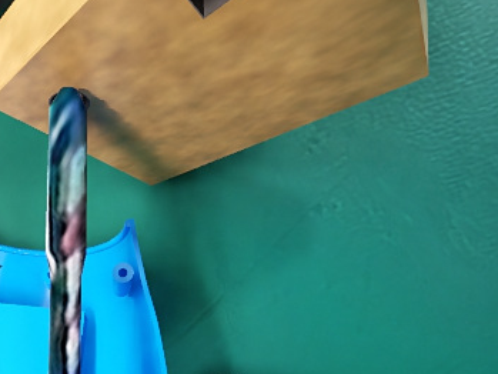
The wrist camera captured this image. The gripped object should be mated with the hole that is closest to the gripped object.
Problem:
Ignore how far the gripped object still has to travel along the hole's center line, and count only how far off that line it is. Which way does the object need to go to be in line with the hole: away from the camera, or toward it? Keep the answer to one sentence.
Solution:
It needs to go away from the camera.
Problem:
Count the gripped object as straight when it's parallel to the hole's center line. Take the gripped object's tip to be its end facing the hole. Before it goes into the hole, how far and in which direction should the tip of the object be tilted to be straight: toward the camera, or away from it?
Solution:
3.4° away from the camera
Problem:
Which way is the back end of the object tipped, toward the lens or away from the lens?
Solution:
Away from the lens
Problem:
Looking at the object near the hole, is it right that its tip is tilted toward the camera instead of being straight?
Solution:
Yes
